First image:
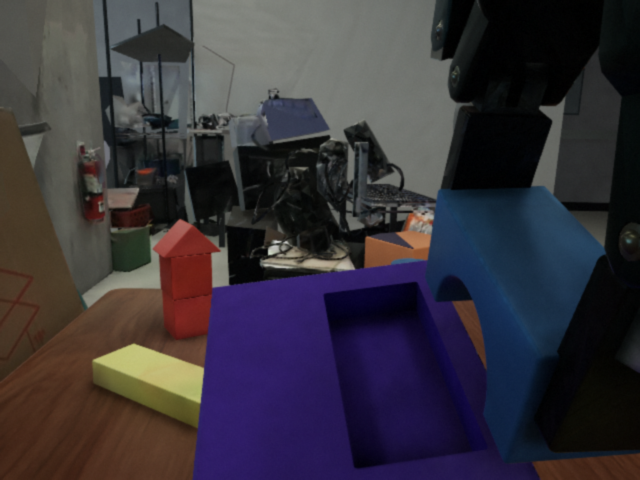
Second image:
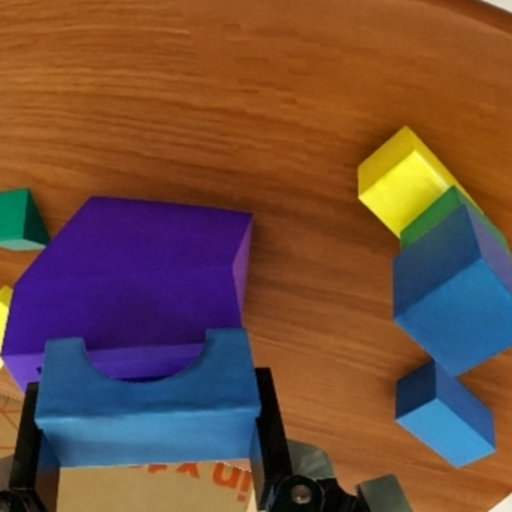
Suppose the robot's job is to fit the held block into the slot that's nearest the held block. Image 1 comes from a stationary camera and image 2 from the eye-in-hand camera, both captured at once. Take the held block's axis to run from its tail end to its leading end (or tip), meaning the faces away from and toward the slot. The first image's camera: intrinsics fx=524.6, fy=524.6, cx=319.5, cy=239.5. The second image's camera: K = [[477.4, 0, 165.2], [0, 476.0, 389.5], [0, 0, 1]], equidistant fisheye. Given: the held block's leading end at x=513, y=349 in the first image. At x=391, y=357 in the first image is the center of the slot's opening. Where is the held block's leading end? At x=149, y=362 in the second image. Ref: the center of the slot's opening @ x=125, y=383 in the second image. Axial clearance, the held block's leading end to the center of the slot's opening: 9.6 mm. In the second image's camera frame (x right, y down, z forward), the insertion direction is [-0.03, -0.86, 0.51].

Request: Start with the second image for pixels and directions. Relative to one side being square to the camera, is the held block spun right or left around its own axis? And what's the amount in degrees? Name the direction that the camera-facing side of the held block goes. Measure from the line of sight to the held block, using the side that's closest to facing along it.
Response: Left, 4°
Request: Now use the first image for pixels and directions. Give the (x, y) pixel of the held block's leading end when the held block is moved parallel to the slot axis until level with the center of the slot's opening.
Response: x=509, y=376
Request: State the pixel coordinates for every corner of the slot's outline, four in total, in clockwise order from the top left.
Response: x=323, y=293, x=417, y=281, x=489, y=449, x=354, y=468
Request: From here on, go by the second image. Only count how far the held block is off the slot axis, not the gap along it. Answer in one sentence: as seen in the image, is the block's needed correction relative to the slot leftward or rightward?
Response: Its needed correction is leftward.
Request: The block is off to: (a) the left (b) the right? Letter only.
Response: b
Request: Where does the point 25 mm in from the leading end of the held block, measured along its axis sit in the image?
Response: x=150, y=429
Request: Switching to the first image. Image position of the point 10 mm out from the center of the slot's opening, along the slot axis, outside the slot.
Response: x=391, y=330
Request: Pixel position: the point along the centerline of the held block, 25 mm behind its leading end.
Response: x=538, y=266
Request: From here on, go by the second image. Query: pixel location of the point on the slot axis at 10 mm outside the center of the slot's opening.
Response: x=124, y=406
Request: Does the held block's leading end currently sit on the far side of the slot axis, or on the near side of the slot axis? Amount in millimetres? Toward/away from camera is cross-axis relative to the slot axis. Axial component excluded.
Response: Near side, 28.9 mm
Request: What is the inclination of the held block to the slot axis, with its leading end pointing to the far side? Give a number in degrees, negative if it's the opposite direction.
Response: 5
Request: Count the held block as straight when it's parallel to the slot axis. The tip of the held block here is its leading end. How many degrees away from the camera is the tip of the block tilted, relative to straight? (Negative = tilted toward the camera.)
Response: 5°
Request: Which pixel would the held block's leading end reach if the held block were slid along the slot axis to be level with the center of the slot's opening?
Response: x=148, y=338
